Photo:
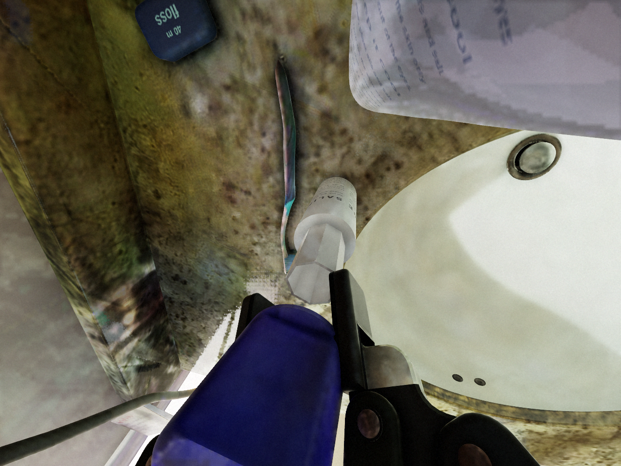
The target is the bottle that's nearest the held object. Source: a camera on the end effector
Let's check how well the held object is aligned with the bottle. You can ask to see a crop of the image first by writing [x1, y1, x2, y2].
[180, 166, 480, 466]
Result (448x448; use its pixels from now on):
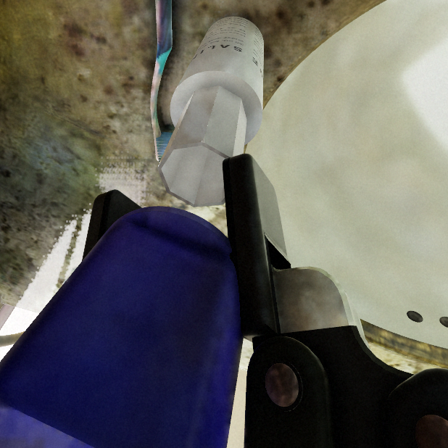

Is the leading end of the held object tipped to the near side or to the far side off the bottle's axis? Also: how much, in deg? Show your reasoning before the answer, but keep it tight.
If it were straight, the held object would be seen about 56° from end-on
It's seen about 43° from end-on
Its back end leans 56 - 43 = 13° to the near side, so its leading end points to the far side
=> far side, 13 degrees

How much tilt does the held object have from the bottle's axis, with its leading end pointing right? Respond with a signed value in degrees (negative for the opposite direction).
7

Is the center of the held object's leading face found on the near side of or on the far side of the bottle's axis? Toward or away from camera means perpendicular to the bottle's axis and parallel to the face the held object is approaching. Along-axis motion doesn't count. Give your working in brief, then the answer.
Leading end at (170, 277), bottle at (197, 176)
Gap along the axis ≈ 27.2 mm
Pushed straight on, it lands at (193, 193)
Its miss has a component of 17.4 px to the far side
Scale that way ≈ 2.66 px/mm
Offset = 17.4 / 2.66 = 6.5 mm
=> far side

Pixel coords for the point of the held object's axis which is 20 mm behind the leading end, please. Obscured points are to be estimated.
(132, 361)

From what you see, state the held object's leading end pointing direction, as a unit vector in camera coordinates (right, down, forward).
[0.24, -0.21, 0.95]

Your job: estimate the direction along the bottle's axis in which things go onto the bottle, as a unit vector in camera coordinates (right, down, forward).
[0.18, -0.45, 0.87]

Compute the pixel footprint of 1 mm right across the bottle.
3.6

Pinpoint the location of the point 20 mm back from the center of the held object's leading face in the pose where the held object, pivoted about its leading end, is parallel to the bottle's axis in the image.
(141, 383)

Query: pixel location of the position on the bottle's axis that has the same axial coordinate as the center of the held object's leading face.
(175, 258)
